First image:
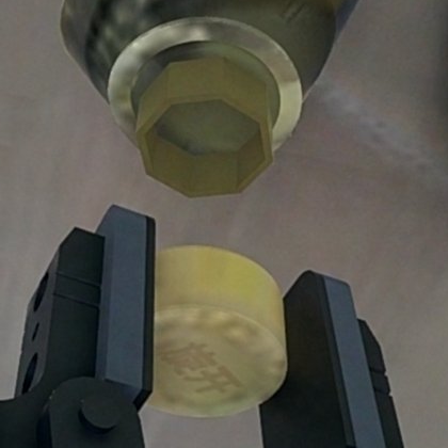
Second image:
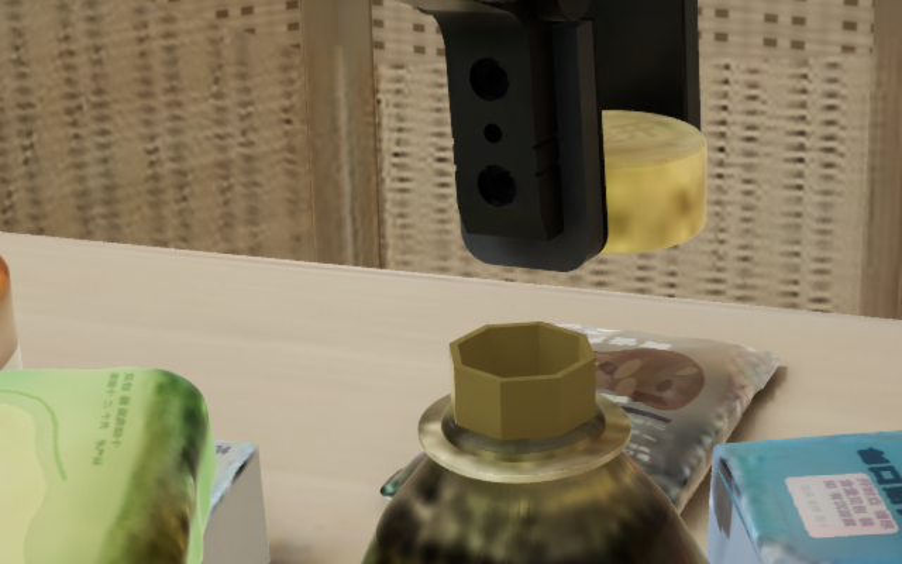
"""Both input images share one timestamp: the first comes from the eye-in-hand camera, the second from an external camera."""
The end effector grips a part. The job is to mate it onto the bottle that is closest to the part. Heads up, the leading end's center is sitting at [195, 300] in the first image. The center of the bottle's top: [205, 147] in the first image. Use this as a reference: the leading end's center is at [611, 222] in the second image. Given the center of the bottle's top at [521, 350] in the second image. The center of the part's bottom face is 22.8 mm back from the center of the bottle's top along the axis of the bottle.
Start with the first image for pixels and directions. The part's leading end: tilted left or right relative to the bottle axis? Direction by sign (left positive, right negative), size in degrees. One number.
0.3

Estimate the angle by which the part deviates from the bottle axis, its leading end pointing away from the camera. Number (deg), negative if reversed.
-1.7

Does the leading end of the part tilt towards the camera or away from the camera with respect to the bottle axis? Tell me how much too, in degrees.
1.7° towards

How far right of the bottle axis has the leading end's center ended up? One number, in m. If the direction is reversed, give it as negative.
-0.0004

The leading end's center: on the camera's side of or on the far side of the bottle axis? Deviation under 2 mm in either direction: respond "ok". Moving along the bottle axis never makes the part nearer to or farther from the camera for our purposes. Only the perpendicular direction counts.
Far side

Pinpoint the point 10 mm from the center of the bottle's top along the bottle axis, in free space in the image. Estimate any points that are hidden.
[203, 185]

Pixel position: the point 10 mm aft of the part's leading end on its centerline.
[193, 347]

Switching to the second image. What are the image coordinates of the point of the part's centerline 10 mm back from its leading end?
[613, 162]

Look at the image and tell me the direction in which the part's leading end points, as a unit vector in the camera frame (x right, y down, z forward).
[0.00, 0.93, 0.37]

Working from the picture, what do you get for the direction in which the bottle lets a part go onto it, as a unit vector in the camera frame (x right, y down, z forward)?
[0.03, 0.93, 0.38]

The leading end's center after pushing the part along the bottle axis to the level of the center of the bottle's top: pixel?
[611, 353]

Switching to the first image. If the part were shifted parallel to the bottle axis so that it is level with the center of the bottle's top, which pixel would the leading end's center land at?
[199, 208]

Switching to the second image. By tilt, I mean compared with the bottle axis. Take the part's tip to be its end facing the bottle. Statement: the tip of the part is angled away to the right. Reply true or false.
false

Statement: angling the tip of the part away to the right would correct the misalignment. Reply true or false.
true

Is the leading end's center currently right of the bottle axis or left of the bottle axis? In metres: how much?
0.0148 m right

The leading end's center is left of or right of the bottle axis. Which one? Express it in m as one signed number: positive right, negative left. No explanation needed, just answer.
0.0148
